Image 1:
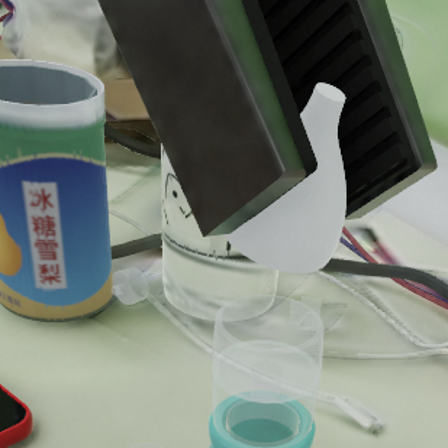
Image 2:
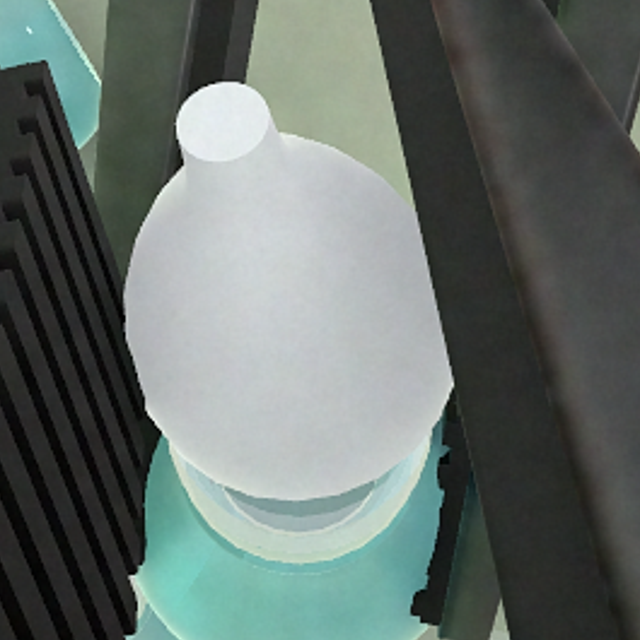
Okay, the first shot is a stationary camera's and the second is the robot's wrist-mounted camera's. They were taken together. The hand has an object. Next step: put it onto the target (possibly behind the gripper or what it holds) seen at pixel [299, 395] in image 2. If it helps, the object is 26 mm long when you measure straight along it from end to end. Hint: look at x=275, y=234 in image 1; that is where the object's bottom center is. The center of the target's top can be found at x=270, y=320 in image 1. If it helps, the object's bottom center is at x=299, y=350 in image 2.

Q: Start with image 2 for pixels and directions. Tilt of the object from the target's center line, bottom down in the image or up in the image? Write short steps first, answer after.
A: Bottom at x=299, y=350
20 mm back along its center line: x=245, y=183
If it were straight, that would be at x=298, y=265
The difference has a component of 86.3 px up in the image
At about 18.88 px/mm, that's 86.3 / 18.88 = 4.6 mm
Its upper end leans asin(4.6 / 20) = 13° that way, so its bottom points down in the image
Answer: down
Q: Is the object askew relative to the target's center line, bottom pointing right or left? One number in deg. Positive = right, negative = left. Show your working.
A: Bottom at x=299, y=350
20 mm back along its center line: x=245, y=183
If it were straight, that would be at x=298, y=265
The difference has a component of 53.2 px left
At about 19.76 px/mm, that's 53.2 / 19.76 = 2.7 mm
Its upper end leans asin(2.7 / 20) = 8° that way, so its bottom points right
Answer: 8
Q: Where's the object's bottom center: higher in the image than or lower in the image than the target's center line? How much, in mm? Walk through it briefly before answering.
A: Bottom at x=299, y=350, target at x=299, y=395
Gap along the axis ≈ 16.9 mm
Pushed straight on, it lands at x=300, y=401
Its miss has a component of 5.9 px down in the image
Scale that way ≈ 13.96 px/mm
Offset = 5.9 / 13.96 = 0.4 mm
Answer: 0.4 mm lower
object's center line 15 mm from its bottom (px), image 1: x=305, y=157
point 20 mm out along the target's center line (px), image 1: x=279, y=218
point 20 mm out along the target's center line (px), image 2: x=298, y=332
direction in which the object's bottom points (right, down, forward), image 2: [0.16, 0.50, 0.85]
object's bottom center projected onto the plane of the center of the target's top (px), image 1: x=268, y=319
